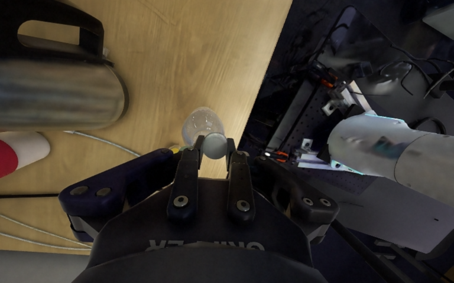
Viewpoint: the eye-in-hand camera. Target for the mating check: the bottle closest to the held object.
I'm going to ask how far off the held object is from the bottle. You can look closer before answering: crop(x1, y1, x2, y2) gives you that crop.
crop(160, 90, 260, 190)
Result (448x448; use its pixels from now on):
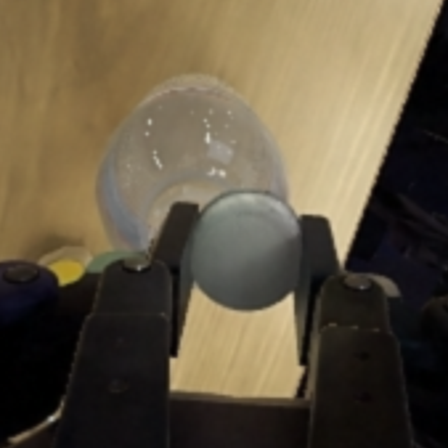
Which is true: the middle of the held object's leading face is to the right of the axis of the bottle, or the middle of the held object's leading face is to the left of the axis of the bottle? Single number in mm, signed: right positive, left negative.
+13.2
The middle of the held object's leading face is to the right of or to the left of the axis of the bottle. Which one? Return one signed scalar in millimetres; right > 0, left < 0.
+13.2
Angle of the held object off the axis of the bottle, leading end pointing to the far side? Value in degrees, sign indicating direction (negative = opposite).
0
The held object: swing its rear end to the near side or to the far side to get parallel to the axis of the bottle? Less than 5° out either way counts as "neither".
neither
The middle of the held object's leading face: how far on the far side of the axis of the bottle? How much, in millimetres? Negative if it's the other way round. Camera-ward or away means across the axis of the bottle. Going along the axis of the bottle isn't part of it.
+1.5
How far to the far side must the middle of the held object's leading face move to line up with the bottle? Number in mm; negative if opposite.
-1.5
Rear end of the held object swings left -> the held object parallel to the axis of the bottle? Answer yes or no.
no
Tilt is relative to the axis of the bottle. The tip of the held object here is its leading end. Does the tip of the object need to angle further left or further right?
Further left
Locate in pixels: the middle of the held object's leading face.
[247, 242]
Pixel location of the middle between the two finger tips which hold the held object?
[247, 246]
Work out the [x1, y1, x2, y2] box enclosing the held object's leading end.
[190, 187, 304, 295]
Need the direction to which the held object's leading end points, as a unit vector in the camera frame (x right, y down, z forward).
[-0.07, -0.31, 0.95]
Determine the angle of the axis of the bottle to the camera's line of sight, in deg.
17°
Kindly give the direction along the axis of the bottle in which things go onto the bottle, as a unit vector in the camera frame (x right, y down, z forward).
[-0.16, -0.29, 0.94]
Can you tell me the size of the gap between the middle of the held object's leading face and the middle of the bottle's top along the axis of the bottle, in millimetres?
6.3 mm
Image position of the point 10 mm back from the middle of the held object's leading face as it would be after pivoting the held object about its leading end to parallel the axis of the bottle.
[251, 255]
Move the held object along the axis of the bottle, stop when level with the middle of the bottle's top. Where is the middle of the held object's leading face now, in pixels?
[246, 235]
